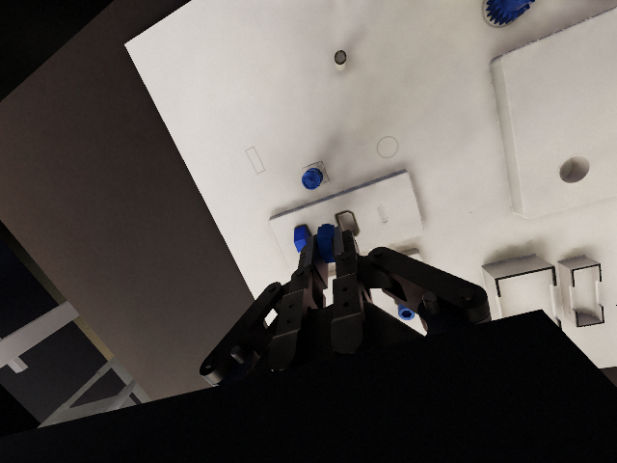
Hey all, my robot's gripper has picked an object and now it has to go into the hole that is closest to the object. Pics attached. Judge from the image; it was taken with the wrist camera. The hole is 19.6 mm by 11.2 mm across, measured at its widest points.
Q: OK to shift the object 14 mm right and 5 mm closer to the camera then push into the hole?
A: Not yet. Tilt the object's rear end 5° left and 6° closer to the camera, pivoting on its leading end. Turn it 10° counterclockwise, as seen from its rear end. Then make that move, and guide it straight in.
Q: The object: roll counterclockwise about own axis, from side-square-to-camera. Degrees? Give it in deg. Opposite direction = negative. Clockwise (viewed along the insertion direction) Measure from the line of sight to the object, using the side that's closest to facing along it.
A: 11
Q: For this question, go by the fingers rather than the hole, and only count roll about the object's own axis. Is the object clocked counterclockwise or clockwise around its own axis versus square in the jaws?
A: clockwise
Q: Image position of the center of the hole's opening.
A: (347, 224)
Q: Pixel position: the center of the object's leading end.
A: (328, 233)
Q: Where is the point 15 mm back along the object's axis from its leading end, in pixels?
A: (328, 242)
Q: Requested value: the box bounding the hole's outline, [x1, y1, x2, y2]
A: [337, 212, 357, 237]
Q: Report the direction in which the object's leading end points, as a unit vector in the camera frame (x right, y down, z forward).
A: [0.07, -0.46, 0.89]
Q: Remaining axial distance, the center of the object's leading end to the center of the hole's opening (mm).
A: 11 mm
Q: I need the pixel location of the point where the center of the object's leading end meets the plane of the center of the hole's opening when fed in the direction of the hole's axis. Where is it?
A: (329, 228)
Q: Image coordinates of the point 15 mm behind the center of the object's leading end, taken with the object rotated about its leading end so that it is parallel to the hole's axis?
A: (327, 240)
